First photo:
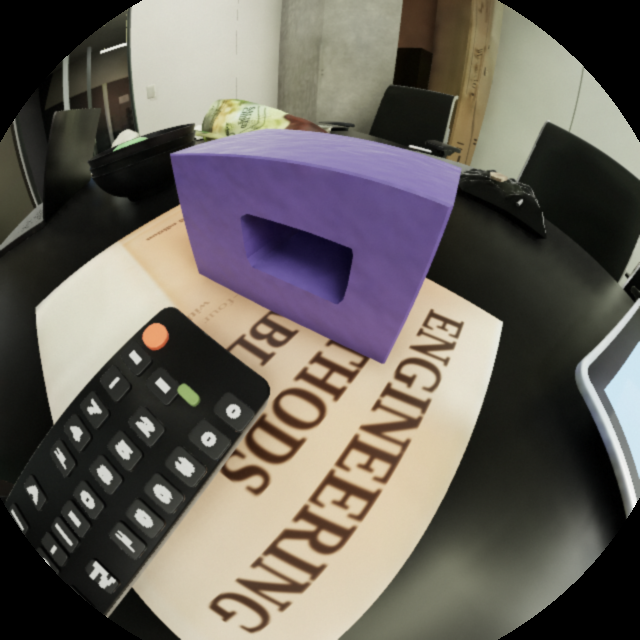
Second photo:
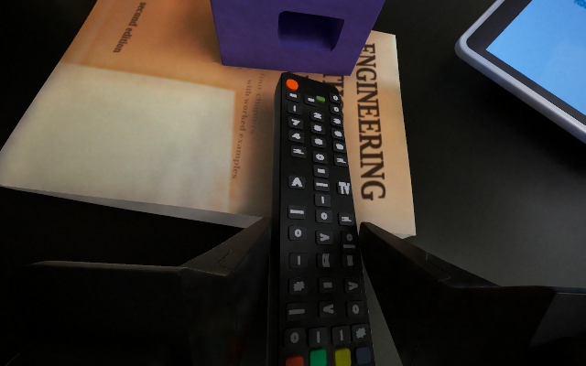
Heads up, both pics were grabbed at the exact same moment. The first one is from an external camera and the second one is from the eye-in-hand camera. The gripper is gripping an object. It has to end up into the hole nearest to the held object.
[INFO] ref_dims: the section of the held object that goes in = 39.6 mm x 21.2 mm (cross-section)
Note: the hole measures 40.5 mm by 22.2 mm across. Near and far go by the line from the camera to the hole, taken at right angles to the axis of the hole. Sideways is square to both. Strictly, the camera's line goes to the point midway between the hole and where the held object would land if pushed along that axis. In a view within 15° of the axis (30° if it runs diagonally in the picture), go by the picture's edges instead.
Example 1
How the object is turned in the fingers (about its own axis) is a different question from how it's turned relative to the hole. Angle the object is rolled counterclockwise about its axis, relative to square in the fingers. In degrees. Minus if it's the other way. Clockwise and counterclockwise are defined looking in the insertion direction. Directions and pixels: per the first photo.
-20.3
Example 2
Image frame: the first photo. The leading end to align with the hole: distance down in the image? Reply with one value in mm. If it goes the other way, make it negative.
-7
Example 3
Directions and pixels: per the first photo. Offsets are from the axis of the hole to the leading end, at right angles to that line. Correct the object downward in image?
No
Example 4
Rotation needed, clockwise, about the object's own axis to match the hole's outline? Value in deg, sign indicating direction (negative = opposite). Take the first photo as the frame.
-13.4
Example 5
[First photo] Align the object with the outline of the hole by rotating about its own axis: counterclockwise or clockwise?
counterclockwise
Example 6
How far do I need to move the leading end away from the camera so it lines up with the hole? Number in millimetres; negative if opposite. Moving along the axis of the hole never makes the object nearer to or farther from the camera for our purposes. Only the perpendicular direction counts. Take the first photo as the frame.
-12
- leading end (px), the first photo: (220, 354)
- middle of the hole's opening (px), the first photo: (289, 257)
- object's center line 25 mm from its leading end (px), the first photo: (162, 420)
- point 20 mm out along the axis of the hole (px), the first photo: (247, 294)
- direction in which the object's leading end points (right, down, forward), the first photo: [0.51, -0.64, 0.57]
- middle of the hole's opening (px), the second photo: (309, 33)
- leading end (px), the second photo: (305, 88)
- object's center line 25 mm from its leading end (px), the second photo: (307, 121)
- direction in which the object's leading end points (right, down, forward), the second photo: [-0.02, -0.94, 0.35]
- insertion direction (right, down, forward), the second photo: [-0.02, -0.93, 0.37]
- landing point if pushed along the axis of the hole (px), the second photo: (303, 51)
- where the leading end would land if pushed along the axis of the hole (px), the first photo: (287, 287)
